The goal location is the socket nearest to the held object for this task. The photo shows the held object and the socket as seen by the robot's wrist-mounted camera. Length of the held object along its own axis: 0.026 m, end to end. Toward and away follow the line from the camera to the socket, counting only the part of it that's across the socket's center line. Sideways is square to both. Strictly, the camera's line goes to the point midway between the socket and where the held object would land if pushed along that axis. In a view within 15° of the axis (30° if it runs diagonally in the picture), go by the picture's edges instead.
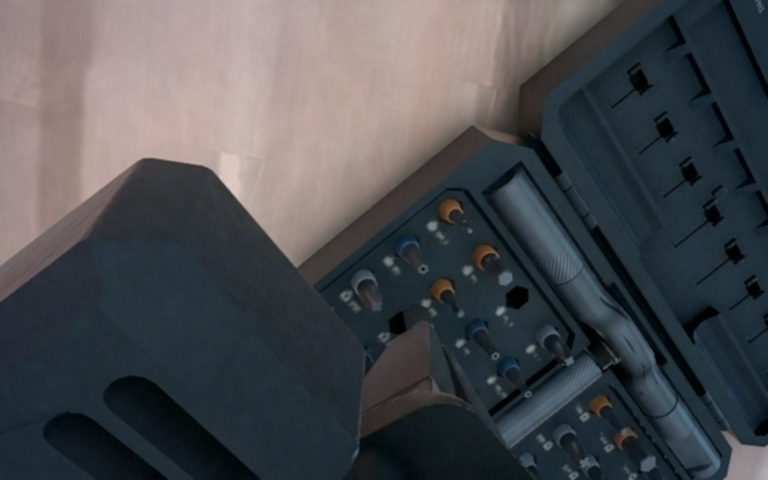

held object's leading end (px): [415, 313]
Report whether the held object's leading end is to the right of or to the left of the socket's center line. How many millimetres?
4.5 mm right
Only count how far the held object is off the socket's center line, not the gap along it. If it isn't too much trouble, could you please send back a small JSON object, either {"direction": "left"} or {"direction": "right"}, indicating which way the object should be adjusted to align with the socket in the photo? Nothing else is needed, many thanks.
{"direction": "left"}
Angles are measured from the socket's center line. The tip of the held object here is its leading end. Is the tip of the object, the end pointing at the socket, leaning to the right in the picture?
Yes
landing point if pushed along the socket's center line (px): [403, 295]
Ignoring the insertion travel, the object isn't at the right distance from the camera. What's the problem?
It's too close to the camera.
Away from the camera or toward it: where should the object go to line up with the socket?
Away from it
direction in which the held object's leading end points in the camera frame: [-0.15, -0.42, 0.89]
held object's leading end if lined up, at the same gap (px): [412, 342]
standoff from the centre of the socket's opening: 10.8 mm
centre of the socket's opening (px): [401, 323]
